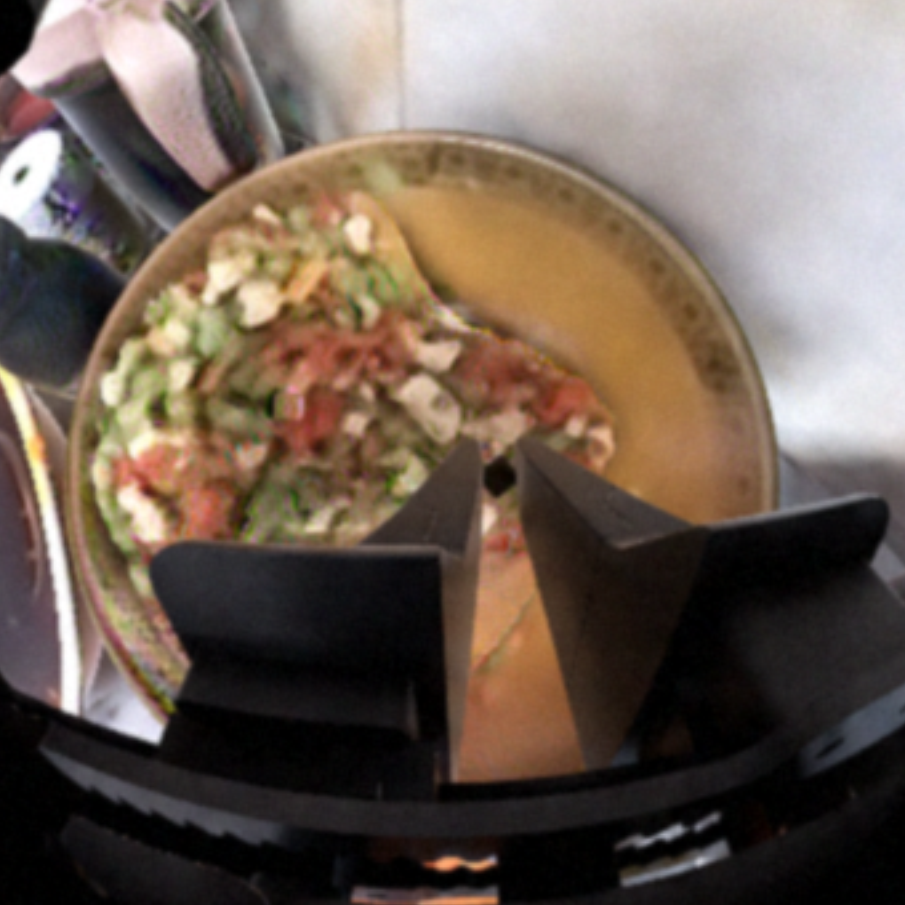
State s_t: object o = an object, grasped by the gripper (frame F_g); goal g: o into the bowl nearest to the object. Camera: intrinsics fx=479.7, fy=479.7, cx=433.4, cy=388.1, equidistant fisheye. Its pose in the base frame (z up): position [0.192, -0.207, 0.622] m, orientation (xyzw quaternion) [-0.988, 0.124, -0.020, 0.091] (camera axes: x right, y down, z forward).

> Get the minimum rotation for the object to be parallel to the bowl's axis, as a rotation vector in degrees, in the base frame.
[6, -2, 0]
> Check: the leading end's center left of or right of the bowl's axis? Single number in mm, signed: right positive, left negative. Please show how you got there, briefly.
Leading end at (495, 478), bowl at (412, 479)
Gap along the axis ≈ 1.3 mm
Pushed straight in, it lands at (495, 478)
Its miss has a component of 82.5 px right
Scale that way ≈ 4.13 px/mm
Offset = 82.5 / 4.13 = 20.0 mm
So: 20.0
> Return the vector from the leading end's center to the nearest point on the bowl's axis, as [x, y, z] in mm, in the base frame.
[-19.3, 4.9, 0.0]
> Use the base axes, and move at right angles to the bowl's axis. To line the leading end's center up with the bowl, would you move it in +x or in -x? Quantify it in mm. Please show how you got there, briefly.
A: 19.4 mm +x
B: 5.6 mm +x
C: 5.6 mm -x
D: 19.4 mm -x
Move right ≈ -20.0 mm, along [0.97, -0.25, 0.00]
Move down in the image ≈ 0.0 mm, along [-0.25, -0.97, 0.00]
x: -20.0 × 0.97 + 0.0 × -0.25 = -19.4 mm
So: D
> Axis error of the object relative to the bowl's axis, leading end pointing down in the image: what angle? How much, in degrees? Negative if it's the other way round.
6
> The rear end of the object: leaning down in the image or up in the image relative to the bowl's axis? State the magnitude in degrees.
Up, 6 degrees
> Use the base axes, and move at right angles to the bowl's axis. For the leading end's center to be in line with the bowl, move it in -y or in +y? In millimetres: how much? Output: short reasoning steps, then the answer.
Move right ≈ -20.0 mm, along [0.97, -0.25, 0.00]
Move down in the image ≈ 0.0 mm, along [-0.25, -0.97, 0.00]
y: -20.0 × -0.25 + 0.0 × -0.97 = 5.0 mm
So: +y, 5.0 mm
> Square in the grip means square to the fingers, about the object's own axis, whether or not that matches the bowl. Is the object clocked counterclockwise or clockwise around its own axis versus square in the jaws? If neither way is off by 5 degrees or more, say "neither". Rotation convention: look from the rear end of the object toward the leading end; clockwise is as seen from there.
Counterclockwise
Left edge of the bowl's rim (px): (73, 461)
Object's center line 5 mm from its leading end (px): (498, 476)
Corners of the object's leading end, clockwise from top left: (472, 475), (499, 455), (518, 482), (492, 501)
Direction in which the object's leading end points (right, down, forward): [-0.02, 0.29, 0.96]
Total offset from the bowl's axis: 20.0 mm
